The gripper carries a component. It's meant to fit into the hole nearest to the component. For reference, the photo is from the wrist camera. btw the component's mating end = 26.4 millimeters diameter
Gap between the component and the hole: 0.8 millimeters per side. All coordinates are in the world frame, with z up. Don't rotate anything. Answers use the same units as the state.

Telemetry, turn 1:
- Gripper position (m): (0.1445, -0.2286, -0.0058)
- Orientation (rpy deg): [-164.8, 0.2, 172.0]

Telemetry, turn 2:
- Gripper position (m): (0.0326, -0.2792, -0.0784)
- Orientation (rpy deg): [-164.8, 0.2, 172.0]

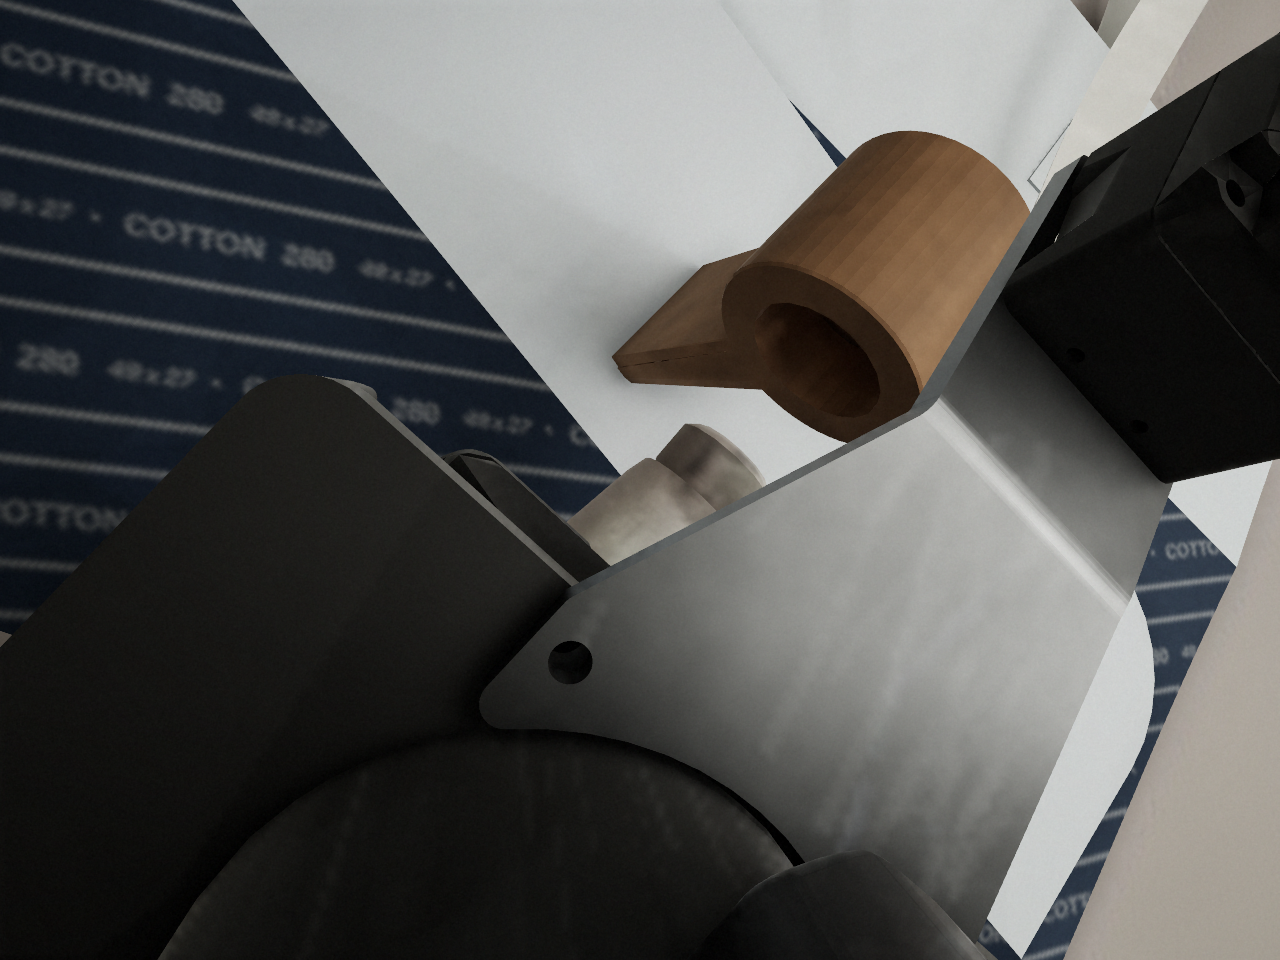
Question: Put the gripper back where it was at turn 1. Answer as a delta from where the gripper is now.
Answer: (0.1119, 0.0506, 0.0726)
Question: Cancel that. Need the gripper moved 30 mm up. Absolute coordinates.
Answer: (0.0326, -0.2792, -0.0484)
